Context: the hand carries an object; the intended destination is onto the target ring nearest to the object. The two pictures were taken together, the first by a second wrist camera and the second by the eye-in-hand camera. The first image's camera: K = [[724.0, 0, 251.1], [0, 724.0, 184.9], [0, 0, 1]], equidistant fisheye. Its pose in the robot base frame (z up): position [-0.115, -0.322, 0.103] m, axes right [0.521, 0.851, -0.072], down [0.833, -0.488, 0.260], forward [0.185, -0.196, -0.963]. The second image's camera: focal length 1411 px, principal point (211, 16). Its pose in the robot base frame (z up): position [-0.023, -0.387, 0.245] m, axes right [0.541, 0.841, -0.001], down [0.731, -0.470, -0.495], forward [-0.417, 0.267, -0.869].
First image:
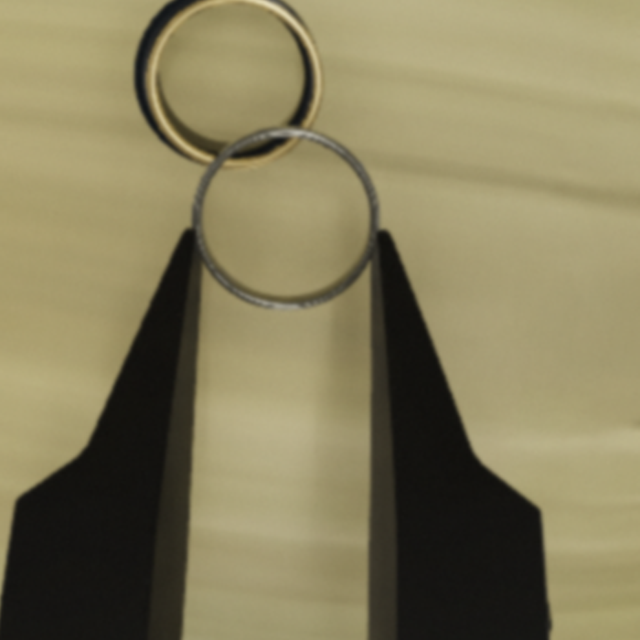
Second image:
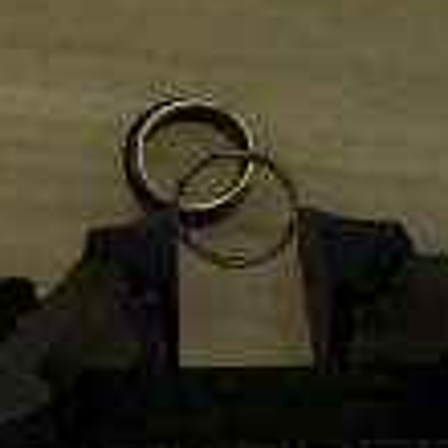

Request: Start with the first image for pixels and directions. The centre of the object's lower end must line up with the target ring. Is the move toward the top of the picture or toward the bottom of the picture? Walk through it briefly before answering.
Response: Leading end at (286, 217), target ring at (233, 83)
Gap along the axis ≈ 7.3 mm
Pushed straight on, it lands at (287, 199)
Its miss has a component of 115.4 px toward the bottom of the picture
Scale that way ≈ 8.12 px/mm
Offset = 115.4 / 8.12 = 14.2 mm
=> up
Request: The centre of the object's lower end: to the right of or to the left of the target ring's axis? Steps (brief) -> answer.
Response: Leading end at (286, 217), target ring at (233, 83)
Gap along the axis ≈ 7.3 mm
Pushed straight on, it lands at (287, 199)
Its miss has a component of 54.5 px to the right
Scale that way ≈ 8.29 px/mm
Offset = 54.5 / 8.29 = 6.6 mm
=> right
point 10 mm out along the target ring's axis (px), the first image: (224, 94)
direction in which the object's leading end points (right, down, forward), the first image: [0.06, -0.21, 0.98]
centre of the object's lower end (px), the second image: (235, 210)
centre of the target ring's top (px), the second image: (195, 151)
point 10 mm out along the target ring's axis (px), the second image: (194, 127)
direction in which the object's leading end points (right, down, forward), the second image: [-0.01, 0.54, 0.84]
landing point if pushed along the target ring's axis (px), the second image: (234, 226)
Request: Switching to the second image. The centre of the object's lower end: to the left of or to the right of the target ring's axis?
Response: right
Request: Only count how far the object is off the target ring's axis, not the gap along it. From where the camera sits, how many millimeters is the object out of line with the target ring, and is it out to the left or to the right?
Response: 6.9 mm, to the right
